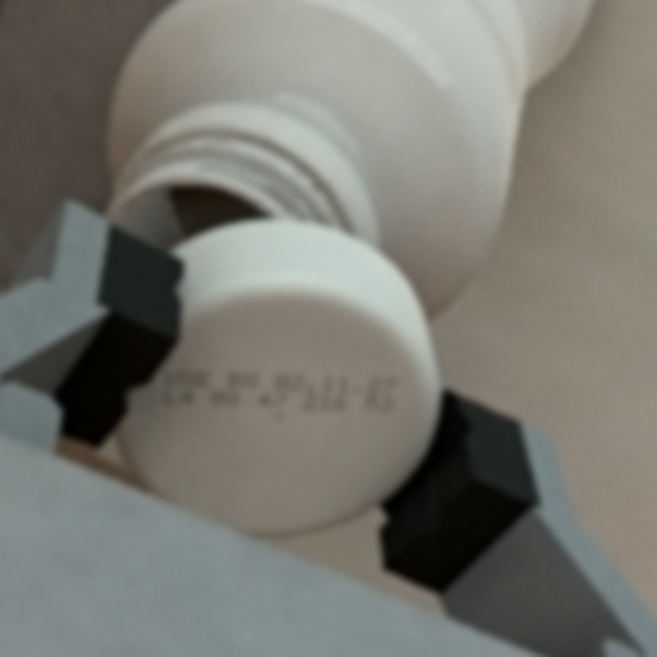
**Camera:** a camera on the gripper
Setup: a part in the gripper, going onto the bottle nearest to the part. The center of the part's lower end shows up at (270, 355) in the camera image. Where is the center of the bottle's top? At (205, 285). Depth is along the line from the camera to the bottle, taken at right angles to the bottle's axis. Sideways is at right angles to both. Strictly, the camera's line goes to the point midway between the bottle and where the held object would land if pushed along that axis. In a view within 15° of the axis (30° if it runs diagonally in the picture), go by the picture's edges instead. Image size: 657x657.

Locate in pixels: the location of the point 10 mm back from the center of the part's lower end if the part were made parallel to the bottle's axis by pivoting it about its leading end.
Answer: (241, 398)
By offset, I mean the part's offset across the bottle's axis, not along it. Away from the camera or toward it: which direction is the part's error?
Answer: Toward the camera.
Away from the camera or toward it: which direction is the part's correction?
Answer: Away from the camera.
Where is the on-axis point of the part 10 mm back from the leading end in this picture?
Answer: (275, 405)
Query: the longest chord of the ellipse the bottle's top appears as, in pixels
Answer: 242 px
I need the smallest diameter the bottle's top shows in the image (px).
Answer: 195 px
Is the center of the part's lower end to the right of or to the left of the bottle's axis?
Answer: right
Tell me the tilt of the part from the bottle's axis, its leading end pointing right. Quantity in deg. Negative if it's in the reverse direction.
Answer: -20.8
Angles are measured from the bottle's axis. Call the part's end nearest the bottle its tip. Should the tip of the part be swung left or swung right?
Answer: It should be swung right.
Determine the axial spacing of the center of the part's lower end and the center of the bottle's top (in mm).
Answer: 16 mm
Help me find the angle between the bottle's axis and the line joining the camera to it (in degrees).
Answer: 36.1 degrees
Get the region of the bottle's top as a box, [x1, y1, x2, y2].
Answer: [95, 173, 319, 388]
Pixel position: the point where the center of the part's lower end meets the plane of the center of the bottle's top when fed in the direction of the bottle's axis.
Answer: (309, 294)
